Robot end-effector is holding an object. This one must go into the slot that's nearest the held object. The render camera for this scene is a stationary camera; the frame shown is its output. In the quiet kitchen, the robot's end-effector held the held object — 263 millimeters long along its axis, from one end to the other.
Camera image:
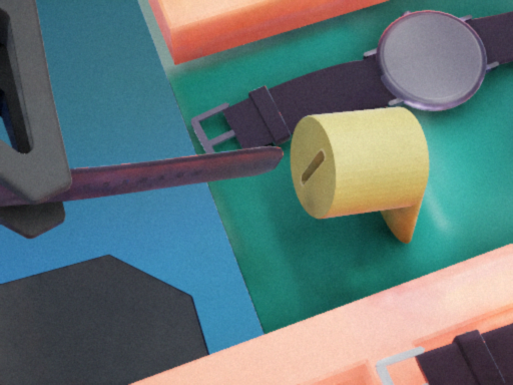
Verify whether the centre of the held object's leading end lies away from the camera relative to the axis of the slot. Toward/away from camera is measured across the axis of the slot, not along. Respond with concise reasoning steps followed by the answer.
Leading end at (278, 159), slot at (312, 167)
Gap along the axis ≈ 10.7 mm
Pushed straight in, it lands at (306, 156)
Its miss has a component of 4.7 px away from the camera
Scale that way ≈ 1.23 px/mm
Offset = 4.7 / 1.23 = 3.8 mm
Final answer: yes
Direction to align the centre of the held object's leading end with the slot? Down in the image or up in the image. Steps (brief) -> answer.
Leading end at (278, 159), slot at (312, 167)
Gap along the axis ≈ 10.7 mm
Pushed straight in, it lands at (306, 156)
Its miss has a component of 11.7 px up in the image
Scale that way ≈ 2.83 px/mm
Offset = 11.7 / 2.83 = 4.1 mm
Final answer: down
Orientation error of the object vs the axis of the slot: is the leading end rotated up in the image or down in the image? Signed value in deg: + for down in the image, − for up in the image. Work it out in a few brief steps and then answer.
Leading end at (278, 159)
50 mm back along its center line: (141, 171)
If it were straight, that would be at (142, 174)
The difference has a component of 3.2 px up in the image
At about 3.0 px/mm, that's 3.2 / 3.0 = 1.1 mm
Its rear end leans asin(1.1 / 50) = 1° that way, so its leading end points down in the image
Final answer: 1
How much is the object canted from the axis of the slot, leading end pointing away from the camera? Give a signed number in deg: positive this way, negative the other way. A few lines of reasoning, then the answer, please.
Leading end at (278, 159)
50 mm back along its center line: (141, 171)
If it were straight, that would be at (142, 174)
The difference has a component of 0.8 px away from the camera
At about 0.85 px/mm, that's 0.8 / 0.85 = 0.9 mm
Its rear end leans asin(0.9 / 50) = 1° that way, so its leading end points toward the camera
Final answer: -1
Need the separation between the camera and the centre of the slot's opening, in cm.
36.0 cm
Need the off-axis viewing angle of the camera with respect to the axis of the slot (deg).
64 degrees
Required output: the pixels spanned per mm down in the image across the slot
2.8
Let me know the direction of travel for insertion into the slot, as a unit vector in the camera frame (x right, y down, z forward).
[0.92, -0.11, 0.38]
